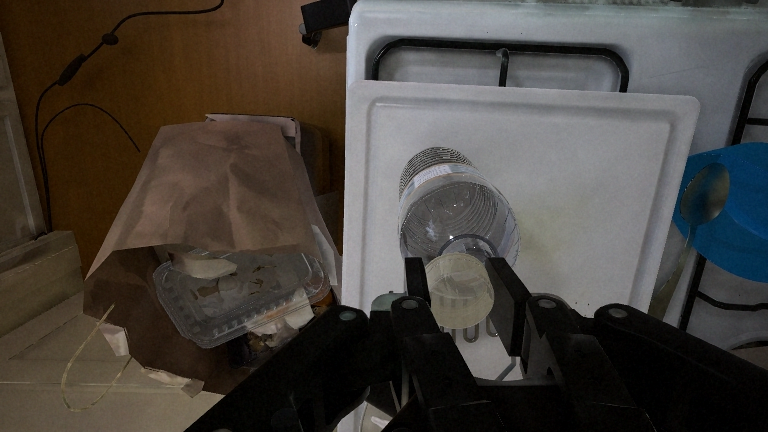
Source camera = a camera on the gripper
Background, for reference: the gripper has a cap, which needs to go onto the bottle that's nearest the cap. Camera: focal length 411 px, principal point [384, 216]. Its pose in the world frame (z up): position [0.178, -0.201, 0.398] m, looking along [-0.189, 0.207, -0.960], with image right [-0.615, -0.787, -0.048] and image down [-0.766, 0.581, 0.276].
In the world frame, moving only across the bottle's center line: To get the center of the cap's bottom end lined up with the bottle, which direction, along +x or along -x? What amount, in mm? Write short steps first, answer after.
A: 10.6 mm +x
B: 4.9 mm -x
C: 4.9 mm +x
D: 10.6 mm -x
Move right ≈ 7.9 mm, along [-0.32, -0.95, 0.00]
Move to the far side ≈ 2.5 mm, along [-0.95, 0.32, 0.00]
x: 7.9 × -0.32 + 2.5 × -0.95 = -4.9 mm
Answer: B
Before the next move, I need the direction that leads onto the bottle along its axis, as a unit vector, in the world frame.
[0.00, 0.00, -1.00]
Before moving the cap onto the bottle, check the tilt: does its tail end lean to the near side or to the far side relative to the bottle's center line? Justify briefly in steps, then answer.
Leading end at [453, 282]
10 mm back along its center line: [457, 296]
If it were straight, that would be at [456, 293]
The difference has a component of 3.6 px to the far side
At about 2.4 px/mm, that's 3.6 / 2.4 = 1.5 mm
Its tail end leans asin(1.5 / 10) = 9° that way, so its leading end points to the near side
Answer: far side
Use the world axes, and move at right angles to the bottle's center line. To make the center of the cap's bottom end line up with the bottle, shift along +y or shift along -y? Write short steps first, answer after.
Move right ≈ 7.9 mm, along [-0.32, -0.95, 0.00]
Move to the far side ≈ 2.5 mm, along [-0.95, 0.32, 0.00]
y: 7.9 × -0.95 + 2.5 × 0.32 = -6.7 mm
Answer: -y
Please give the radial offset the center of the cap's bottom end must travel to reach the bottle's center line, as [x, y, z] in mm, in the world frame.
[-4.9, -6.7, 0.0]
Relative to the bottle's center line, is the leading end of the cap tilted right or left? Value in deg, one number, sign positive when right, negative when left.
0
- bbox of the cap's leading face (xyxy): [419, 252, 488, 310]
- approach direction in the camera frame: [0.05, -0.28, 0.96]
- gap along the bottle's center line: 7.5 mm
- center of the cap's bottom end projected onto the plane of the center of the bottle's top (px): [451, 274]
